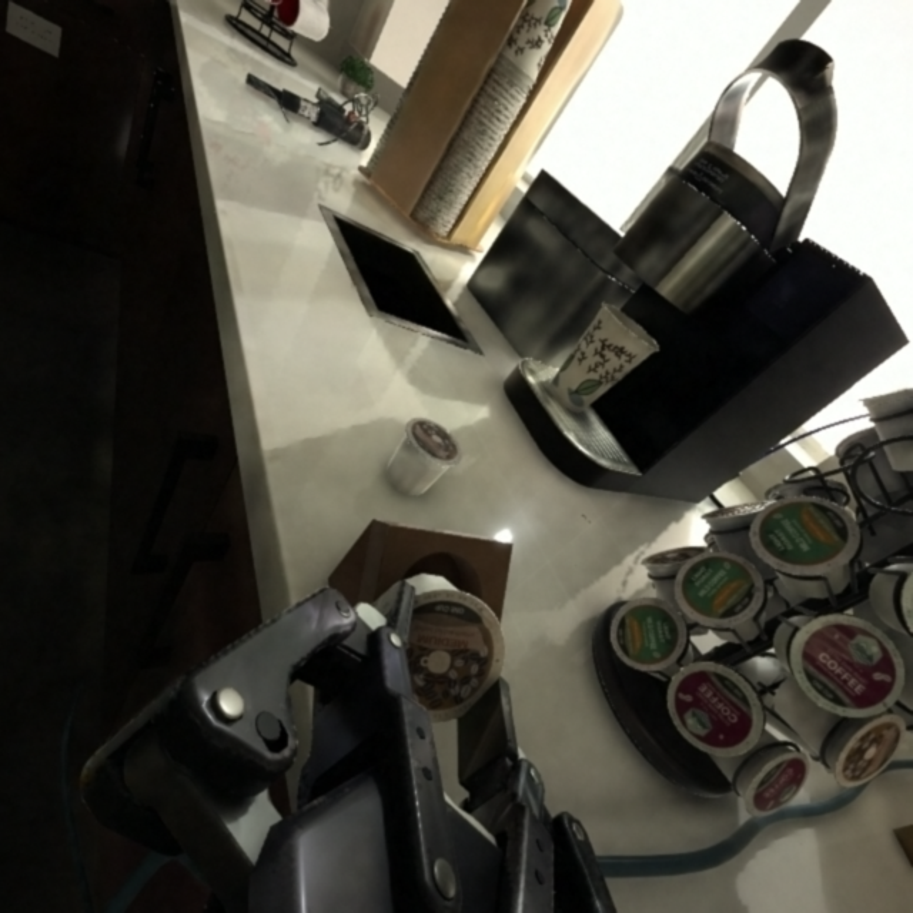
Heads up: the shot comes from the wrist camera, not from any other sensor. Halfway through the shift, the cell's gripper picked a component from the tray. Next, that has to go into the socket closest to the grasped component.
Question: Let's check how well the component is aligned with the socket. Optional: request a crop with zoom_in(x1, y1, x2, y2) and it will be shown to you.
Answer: zoom_in(340, 480, 540, 680)
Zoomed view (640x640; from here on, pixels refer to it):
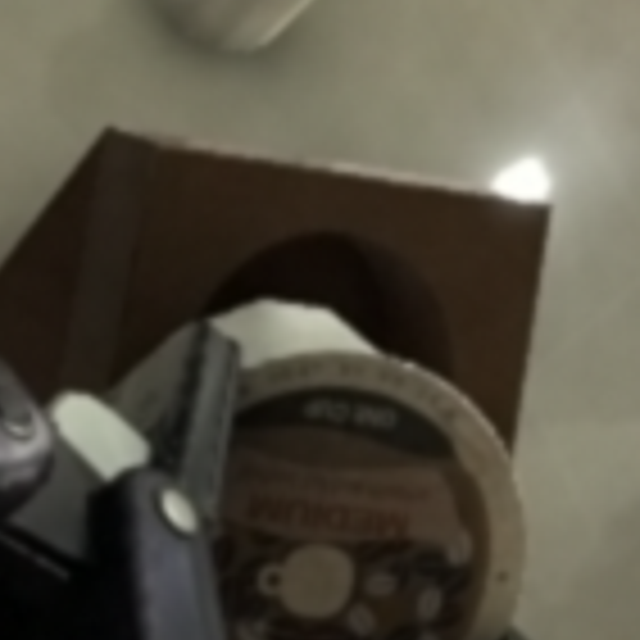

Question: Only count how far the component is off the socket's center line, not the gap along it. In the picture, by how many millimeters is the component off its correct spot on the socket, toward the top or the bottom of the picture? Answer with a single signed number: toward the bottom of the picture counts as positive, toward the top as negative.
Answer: +4.8 mm

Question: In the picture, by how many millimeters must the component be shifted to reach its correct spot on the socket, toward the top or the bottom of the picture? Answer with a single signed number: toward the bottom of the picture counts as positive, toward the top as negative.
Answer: -4.8 mm

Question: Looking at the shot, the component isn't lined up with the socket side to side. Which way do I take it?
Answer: Right

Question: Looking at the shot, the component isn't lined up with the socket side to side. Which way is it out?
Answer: Left

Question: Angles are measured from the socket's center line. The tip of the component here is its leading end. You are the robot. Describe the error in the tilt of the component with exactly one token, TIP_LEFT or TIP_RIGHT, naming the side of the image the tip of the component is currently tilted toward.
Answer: TIP_RIGHT

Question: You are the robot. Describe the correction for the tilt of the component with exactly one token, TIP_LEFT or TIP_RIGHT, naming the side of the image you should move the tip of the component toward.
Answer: TIP_LEFT

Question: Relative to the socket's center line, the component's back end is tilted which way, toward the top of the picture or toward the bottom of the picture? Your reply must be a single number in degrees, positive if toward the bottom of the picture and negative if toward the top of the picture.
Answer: 6
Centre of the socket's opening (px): [321, 377]
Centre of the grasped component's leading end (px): [268, 423]
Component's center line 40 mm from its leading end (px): [312, 545]
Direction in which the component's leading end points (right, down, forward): [-0.20, -0.05, 0.98]
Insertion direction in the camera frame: [-0.36, 0.05, 0.93]
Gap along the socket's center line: 4.6 mm
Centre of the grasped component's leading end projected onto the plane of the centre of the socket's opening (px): [259, 416]
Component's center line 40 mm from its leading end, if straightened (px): [367, 508]
